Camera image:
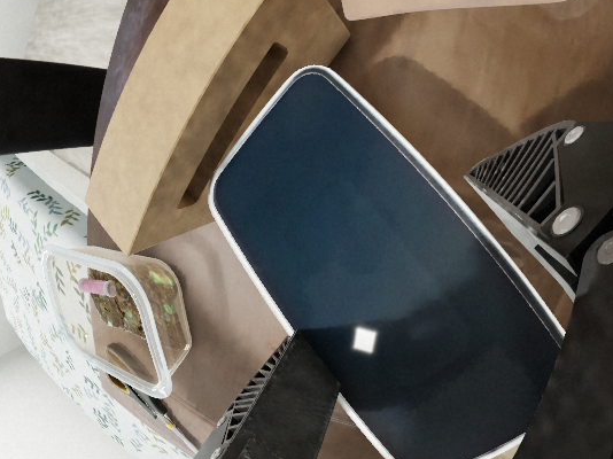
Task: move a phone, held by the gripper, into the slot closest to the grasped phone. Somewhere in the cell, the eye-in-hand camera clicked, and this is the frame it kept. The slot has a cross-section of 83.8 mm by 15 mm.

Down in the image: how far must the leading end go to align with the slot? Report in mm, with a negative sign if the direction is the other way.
+9

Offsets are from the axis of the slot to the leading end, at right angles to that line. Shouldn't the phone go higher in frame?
No

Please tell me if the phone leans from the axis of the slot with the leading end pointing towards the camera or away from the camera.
away

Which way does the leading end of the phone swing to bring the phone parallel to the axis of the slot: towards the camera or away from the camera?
towards

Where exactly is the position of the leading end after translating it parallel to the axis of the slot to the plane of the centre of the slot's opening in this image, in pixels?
(245, 120)

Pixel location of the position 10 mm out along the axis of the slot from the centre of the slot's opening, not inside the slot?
(244, 145)

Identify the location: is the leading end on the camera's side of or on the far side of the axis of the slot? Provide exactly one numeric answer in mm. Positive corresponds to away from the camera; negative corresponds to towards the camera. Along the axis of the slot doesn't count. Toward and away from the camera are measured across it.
+6

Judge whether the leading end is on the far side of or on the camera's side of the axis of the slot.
far side

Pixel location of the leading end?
(255, 128)

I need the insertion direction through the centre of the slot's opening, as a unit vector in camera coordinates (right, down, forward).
[-0.76, -0.63, 0.12]

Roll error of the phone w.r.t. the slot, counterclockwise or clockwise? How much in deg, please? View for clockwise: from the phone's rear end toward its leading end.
clockwise, 1°

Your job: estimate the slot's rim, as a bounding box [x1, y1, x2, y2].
[175, 40, 290, 210]

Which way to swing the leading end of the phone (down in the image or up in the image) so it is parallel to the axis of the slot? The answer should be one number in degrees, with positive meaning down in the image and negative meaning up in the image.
+11

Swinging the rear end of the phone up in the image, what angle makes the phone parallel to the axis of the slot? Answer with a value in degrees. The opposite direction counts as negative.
+11

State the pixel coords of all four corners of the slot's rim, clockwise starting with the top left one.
(275, 40), (290, 50), (195, 204), (175, 210)

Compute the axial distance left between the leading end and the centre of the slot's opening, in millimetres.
6 mm

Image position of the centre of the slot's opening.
(227, 131)
